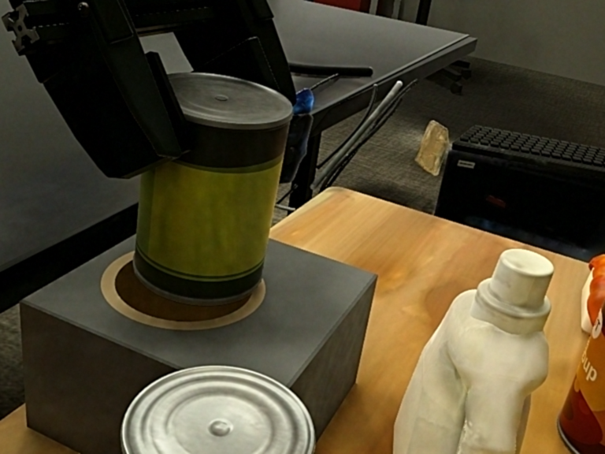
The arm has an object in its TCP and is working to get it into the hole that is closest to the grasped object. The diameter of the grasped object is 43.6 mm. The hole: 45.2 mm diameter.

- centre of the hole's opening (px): [185, 282]
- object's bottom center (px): [198, 268]
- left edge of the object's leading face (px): [132, 261]
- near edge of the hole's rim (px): [181, 321]
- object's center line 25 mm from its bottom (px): [207, 202]
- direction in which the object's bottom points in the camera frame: [-0.18, 0.86, 0.47]
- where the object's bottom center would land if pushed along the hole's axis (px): [198, 275]
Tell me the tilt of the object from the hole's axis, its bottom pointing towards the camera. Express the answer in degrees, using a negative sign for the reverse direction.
-2.6
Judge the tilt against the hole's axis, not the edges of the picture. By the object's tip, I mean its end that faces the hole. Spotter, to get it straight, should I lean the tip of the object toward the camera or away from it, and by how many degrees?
Toward the camera, 2.6°
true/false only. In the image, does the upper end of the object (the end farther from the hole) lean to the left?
false
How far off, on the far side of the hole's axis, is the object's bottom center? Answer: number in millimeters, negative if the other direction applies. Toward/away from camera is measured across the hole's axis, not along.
4.8
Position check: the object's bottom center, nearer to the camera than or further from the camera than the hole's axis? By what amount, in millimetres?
4.8 mm further
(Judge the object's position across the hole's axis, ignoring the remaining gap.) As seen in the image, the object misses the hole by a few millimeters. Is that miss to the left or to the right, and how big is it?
To the right, 4.2 mm
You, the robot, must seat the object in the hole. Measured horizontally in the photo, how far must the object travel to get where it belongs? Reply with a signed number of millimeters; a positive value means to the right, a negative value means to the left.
-4.2 mm
